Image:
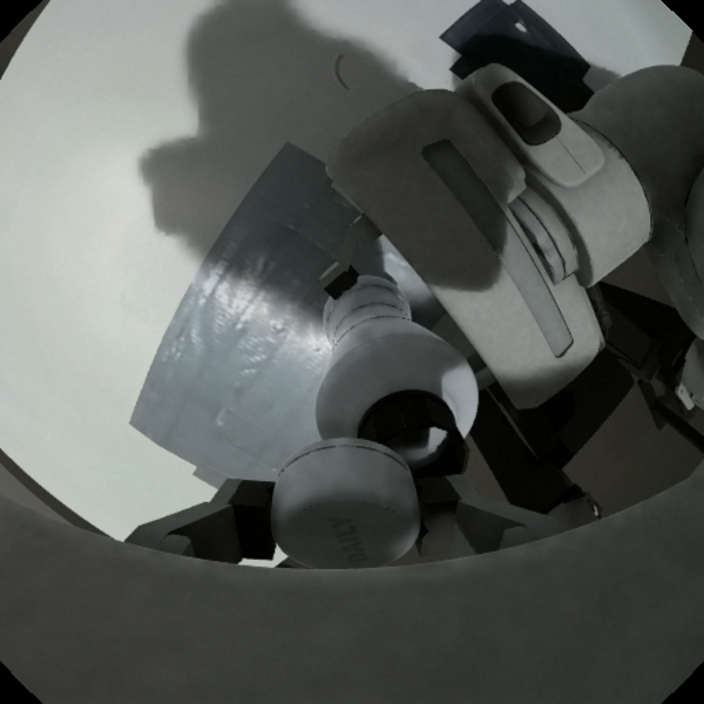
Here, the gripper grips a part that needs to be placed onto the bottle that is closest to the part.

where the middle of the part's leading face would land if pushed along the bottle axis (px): x=343, y=476
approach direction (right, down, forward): [-0.06, -0.38, 0.92]
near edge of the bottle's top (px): x=413, y=424
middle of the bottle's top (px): x=418, y=467
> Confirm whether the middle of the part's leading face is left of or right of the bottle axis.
left
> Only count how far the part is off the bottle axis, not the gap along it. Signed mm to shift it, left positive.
-23.0 mm
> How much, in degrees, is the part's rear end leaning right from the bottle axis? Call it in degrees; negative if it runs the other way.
-0.8
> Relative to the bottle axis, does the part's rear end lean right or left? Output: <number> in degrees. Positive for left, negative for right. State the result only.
0.8
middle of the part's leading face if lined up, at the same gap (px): x=422, y=480
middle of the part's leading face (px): x=344, y=490
